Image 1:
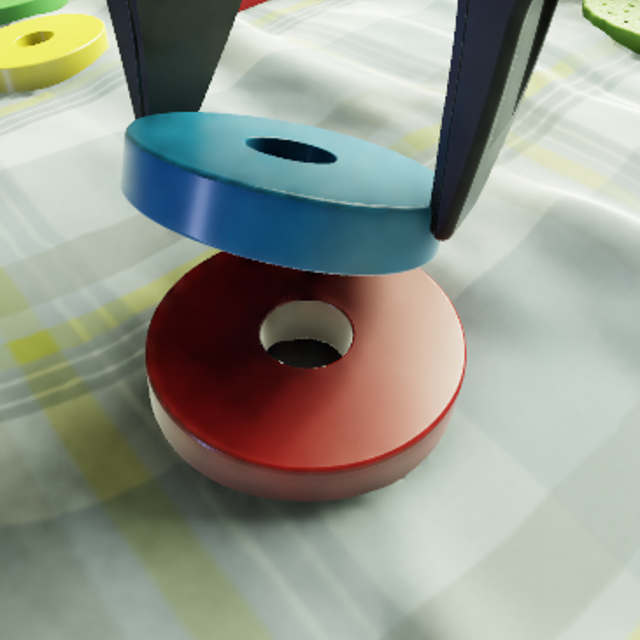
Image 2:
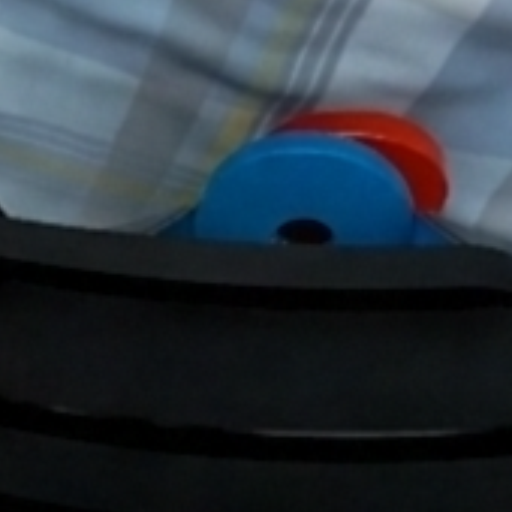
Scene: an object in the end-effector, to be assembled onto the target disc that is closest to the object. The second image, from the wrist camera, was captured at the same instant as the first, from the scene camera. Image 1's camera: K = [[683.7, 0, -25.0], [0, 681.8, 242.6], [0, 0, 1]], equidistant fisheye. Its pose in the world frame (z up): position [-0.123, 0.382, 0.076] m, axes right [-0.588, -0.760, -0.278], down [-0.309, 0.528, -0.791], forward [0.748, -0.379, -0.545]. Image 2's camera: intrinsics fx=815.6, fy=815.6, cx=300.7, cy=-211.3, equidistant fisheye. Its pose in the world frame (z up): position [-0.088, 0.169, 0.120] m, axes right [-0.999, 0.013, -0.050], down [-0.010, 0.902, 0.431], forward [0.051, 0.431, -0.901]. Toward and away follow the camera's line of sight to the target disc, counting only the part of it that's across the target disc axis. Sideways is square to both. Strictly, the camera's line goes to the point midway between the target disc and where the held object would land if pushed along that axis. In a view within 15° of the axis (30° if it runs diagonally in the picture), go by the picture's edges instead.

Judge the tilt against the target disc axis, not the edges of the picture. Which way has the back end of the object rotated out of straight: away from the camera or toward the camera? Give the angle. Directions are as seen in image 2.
Toward the camera, 22°
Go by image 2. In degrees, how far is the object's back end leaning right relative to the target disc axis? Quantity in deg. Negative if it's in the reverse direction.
+1
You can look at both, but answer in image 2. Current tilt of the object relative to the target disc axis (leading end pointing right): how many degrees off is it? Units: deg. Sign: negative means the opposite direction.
-1
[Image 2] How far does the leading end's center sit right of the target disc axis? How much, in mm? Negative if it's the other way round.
-9
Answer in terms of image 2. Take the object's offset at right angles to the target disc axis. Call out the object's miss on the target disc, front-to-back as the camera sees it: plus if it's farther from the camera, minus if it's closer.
-8 mm
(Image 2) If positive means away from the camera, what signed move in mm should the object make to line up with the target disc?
+8 mm
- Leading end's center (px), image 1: [280, 207]
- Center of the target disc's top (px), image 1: [306, 331]
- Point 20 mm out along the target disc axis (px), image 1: [309, 208]
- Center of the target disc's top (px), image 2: [348, 197]
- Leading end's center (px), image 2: [305, 222]
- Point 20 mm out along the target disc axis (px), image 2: [347, 272]
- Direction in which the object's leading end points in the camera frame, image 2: [0.03, -0.06, 1.00]
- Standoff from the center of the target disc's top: 12 mm
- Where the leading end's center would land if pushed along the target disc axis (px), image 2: [307, 176]
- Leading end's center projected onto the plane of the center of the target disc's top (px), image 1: [281, 277]
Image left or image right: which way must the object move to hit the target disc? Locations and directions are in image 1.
Image right
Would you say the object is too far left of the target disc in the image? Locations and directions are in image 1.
Yes
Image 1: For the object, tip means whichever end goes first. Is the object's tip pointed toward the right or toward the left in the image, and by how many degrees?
Toward the left, 12°
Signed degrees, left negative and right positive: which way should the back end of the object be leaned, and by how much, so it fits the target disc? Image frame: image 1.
-12°
